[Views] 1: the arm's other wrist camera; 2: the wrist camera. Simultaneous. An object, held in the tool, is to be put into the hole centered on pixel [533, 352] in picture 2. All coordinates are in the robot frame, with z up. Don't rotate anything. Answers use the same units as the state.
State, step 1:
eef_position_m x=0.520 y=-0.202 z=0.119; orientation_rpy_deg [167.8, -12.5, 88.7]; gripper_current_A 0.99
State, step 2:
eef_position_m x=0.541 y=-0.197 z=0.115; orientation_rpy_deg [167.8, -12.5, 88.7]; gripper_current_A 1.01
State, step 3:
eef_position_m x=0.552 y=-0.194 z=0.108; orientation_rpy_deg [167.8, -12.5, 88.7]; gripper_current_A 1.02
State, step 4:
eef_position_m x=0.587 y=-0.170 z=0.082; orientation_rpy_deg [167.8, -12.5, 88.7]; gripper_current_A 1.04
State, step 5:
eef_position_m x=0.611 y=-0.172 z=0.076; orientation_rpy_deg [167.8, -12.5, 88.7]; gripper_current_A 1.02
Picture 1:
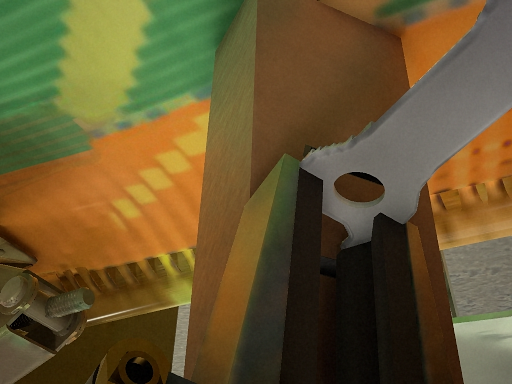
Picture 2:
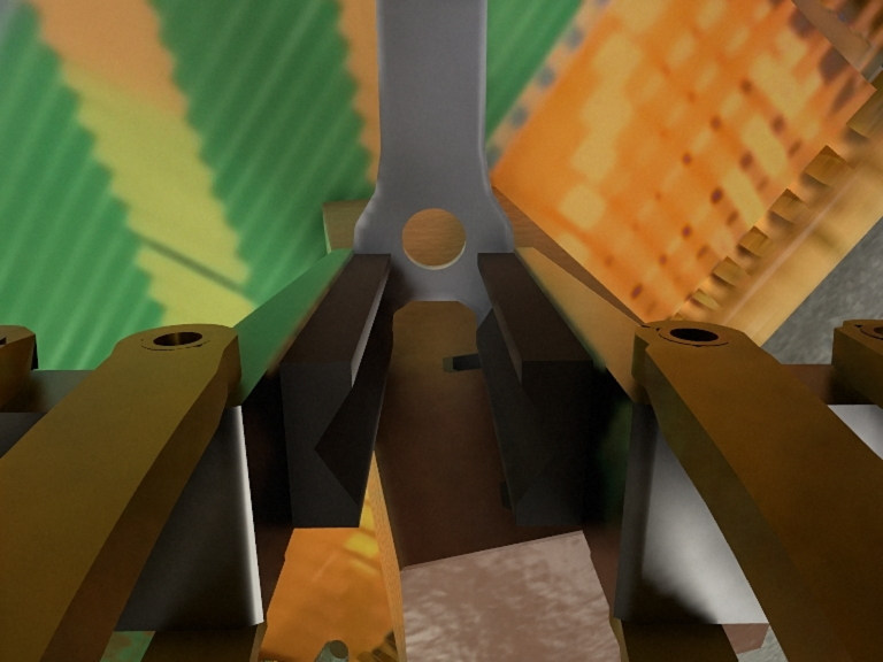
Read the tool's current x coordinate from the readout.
0.611
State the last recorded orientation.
[167.8, -12.5, 88.7]
